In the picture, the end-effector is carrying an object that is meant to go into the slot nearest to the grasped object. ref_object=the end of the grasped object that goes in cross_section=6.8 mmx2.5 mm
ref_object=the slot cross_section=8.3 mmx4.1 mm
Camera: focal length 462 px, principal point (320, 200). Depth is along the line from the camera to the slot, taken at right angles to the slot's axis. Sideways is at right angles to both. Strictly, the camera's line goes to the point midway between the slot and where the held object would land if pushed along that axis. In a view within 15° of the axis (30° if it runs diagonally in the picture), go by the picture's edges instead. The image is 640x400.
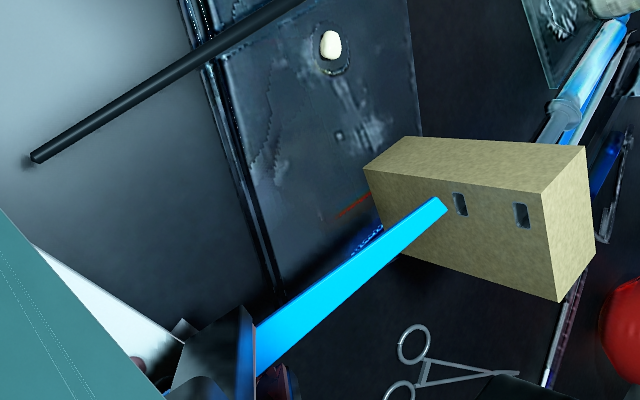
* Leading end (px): (441, 202)
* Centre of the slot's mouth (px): (460, 204)
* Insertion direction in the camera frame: [0.71, -0.53, 0.47]
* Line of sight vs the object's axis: 66°
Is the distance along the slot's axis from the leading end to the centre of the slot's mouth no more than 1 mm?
No
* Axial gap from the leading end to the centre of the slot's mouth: 0.64 cm
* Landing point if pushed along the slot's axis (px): (453, 191)
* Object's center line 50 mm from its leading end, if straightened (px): (325, 308)
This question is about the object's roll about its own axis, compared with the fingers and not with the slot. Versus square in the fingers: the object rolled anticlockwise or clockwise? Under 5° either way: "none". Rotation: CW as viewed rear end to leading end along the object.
none
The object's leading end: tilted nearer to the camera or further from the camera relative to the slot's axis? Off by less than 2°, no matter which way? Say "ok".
Nearer
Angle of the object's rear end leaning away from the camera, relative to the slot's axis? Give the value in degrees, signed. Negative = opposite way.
15
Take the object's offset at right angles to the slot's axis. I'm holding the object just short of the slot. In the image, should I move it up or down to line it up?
down
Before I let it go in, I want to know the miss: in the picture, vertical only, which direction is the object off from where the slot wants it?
Up
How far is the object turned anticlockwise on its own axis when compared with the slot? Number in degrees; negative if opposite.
16
